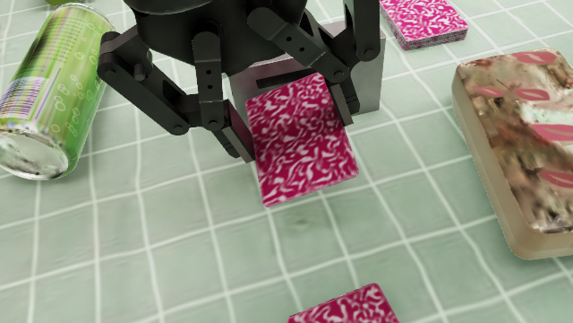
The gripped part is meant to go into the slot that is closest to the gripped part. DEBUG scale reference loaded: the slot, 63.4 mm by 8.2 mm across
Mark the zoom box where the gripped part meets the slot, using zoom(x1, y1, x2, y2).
zoom(200, 0, 440, 240)
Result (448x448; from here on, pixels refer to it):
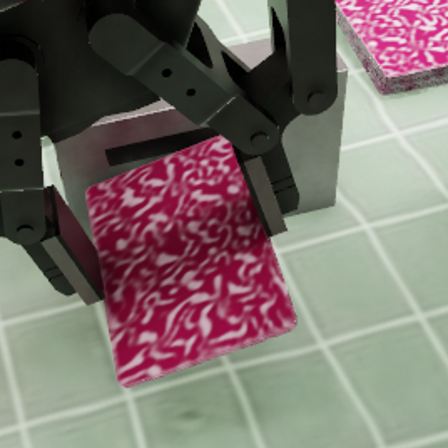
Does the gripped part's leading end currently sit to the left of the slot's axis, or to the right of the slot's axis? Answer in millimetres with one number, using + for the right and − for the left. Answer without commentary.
-13.7
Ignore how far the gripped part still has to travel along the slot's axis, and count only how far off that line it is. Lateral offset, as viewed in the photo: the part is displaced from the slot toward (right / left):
Left
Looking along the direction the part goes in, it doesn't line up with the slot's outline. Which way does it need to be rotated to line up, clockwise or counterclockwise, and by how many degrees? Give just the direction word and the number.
clockwise 15.5
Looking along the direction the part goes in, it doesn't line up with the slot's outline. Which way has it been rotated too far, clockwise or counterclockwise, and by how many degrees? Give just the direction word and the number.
counterclockwise 15.5
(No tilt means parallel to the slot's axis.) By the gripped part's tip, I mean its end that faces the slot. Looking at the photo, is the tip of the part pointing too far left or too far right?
It's pointing too far right.
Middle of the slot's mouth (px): (192, 139)
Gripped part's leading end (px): (158, 159)
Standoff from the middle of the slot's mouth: 3.2 mm
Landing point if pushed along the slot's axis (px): (156, 153)
